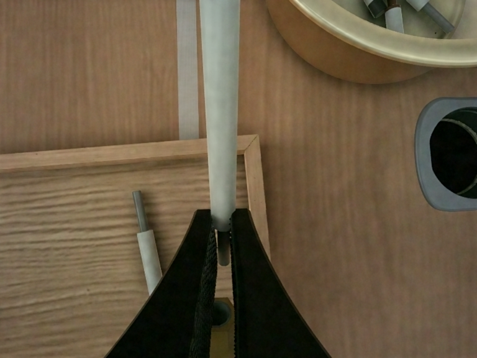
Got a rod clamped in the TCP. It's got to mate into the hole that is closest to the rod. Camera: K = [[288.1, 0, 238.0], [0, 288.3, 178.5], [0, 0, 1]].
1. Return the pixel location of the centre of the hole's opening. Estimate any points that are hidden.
(216, 313)
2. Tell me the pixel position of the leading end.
(224, 261)
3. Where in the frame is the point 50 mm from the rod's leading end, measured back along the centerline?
(222, 155)
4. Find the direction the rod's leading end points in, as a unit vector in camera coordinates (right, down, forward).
[-0.02, 0.78, 0.63]
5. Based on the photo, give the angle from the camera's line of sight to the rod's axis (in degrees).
35 degrees
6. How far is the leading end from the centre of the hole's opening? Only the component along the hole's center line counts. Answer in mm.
17.7 mm
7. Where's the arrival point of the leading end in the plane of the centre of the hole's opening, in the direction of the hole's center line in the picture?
(225, 292)
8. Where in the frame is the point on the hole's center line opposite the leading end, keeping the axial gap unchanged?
(214, 282)
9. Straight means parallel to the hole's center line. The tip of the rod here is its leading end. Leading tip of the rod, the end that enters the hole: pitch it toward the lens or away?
Toward the lens
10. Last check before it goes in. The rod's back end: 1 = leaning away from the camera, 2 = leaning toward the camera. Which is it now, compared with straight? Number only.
2
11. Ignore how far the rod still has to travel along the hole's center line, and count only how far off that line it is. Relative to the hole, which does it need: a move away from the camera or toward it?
toward
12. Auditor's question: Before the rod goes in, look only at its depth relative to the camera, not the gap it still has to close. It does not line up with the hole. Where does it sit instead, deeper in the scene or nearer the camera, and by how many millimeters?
Deeper in the scene, 9.6 mm
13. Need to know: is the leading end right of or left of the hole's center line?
right
